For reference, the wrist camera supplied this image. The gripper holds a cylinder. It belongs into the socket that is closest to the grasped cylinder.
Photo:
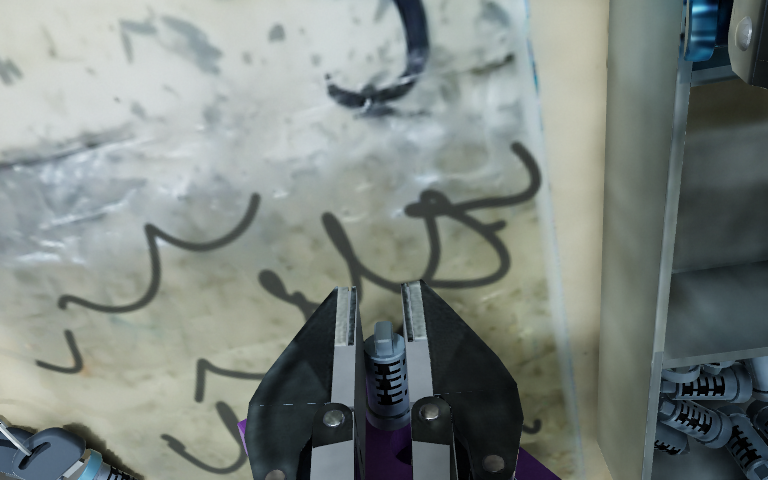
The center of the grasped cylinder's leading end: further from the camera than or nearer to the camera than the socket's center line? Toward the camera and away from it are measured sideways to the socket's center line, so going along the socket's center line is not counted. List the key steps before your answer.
Leading end at (390, 412), socket at (419, 441)
Gap along the axis ≈ 8.2 mm
Pushed straight in, it lands at (392, 432)
Its miss has a component of 12.3 px further from the camera
Scale that way ≈ 2.61 px/mm
Offset = 12.3 / 2.61 = 4.7 mm
=> Further
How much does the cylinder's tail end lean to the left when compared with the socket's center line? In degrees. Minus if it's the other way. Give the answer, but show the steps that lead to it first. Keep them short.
Leading end at (390, 412)
30 mm back along its center line: (383, 333)
If it were straight, that would be at (380, 332)
The difference has a component of 2.8 px to the right
At about 3.65 px/mm, that's 2.8 / 3.65 = 0.8 mm
Its tail end leans asin(0.8 / 30) = 2° that way, so its leading end points to the left
=> -2
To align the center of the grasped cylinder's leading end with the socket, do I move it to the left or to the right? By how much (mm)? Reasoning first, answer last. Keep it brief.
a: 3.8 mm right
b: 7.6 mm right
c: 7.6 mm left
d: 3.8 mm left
Leading end at (390, 412), socket at (419, 441)
Gap along the axis ≈ 8.2 mm
Pushed straight in, it lands at (392, 432)
Its miss has a component of 25.2 px to the left
Scale that way ≈ 3.3 px/mm
Offset = 25.2 / 3.3 = 7.6 mm
=> b
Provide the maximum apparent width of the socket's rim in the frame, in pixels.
58 px
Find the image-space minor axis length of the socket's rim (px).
46 px
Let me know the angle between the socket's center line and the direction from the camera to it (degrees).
41°
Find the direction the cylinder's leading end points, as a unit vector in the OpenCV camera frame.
[0.07, 0.88, 0.48]
